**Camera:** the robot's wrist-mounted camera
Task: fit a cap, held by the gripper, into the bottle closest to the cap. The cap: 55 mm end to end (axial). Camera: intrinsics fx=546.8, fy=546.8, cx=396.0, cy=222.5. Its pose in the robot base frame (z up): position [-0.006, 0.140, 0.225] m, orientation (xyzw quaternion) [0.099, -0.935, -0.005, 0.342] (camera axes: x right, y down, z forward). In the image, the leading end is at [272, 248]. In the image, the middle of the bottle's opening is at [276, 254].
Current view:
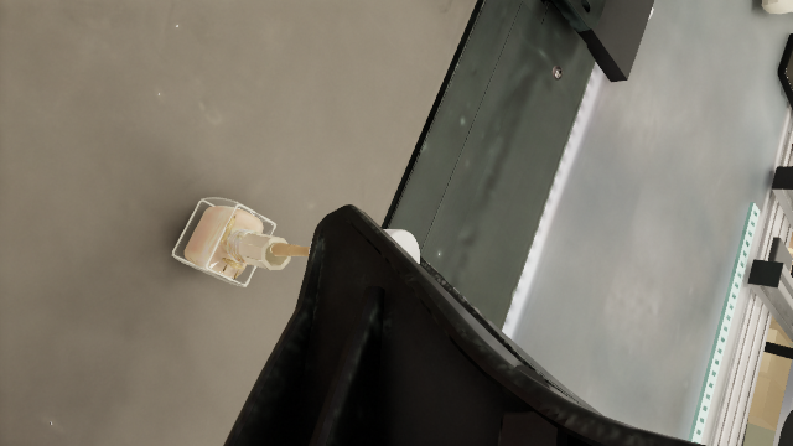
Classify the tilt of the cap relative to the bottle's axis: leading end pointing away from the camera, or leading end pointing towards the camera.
towards
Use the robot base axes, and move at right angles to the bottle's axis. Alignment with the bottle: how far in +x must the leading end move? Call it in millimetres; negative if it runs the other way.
-3
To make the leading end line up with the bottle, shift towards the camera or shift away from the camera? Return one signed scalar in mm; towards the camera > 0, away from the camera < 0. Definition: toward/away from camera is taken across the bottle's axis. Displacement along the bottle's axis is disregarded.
-3
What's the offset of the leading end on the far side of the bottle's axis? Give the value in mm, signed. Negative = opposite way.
-3
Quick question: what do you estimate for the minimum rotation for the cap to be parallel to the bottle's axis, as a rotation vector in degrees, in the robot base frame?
[-5, 8, 0]
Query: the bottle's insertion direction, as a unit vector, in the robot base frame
[0.00, 0.00, -1.00]
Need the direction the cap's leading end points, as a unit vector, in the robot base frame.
[0.14, 0.09, -0.99]
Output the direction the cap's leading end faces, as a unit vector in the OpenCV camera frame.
[-0.75, -0.02, 0.66]
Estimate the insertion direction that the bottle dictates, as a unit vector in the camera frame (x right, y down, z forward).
[-0.64, -0.08, 0.77]
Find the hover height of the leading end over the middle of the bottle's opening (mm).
2 mm
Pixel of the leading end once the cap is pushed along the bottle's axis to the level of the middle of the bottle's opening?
[269, 248]
